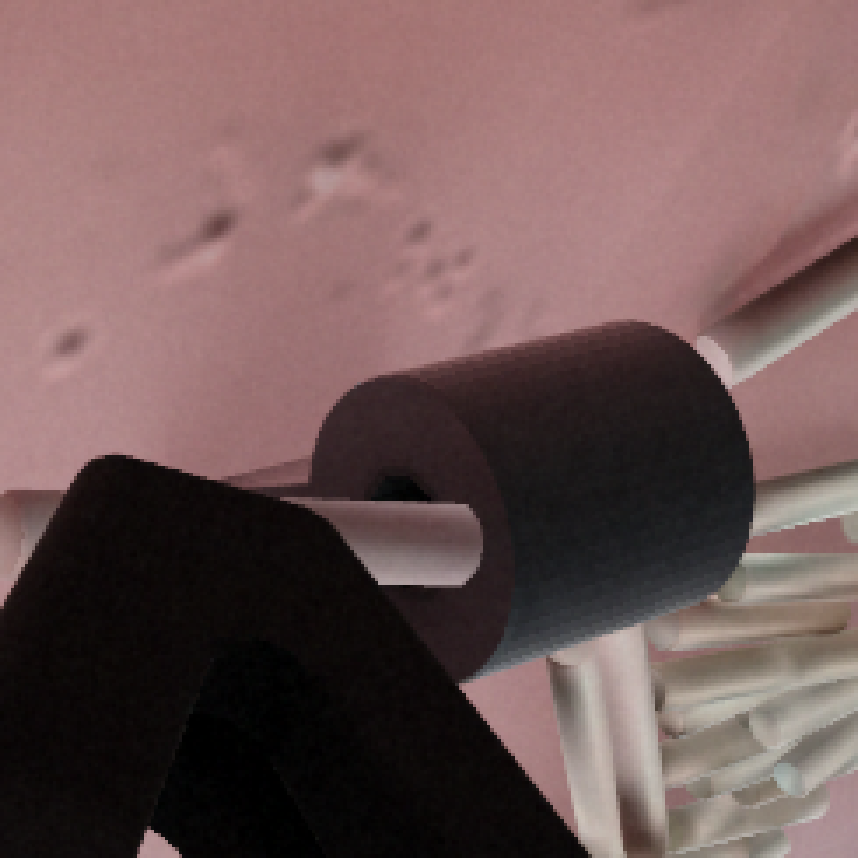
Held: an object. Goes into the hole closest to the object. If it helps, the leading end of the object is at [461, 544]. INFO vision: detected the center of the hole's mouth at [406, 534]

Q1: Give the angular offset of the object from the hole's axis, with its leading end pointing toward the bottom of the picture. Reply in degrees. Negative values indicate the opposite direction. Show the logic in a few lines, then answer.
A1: Leading end at [461, 544]
30 mm back along its center line: [9, 534]
If it were straight, that would be at [33, 671]
The difference has a component of 138.4 px toward the top of the picture
At about 19.11 px/mm, that's 138.4 / 19.11 = 7.2 mm
Its tail end leans asin(7.2 / 30) = 14° that way, so its leading end points toward the bottom of the picture
=> 14

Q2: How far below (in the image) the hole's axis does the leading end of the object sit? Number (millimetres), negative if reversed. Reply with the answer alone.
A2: 1.6

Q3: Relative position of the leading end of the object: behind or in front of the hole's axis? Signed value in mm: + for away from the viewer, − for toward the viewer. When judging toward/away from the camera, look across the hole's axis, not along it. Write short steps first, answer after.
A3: Leading end at [461, 544], hole at [406, 534]
Gap along the axis ≈ 2.0 mm
Pushed straight in, it lands at [486, 537]
Its miss has a component of 76.3 px toward the viewer
Scale that way ≈ 10.13 px/mm
Offset = 76.3 / 10.13 = 7.5 mm
=> -7.5

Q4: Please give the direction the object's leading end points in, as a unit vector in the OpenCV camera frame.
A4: [0.81, 0.02, 0.58]

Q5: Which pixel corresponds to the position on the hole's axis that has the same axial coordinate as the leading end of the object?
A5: [381, 541]
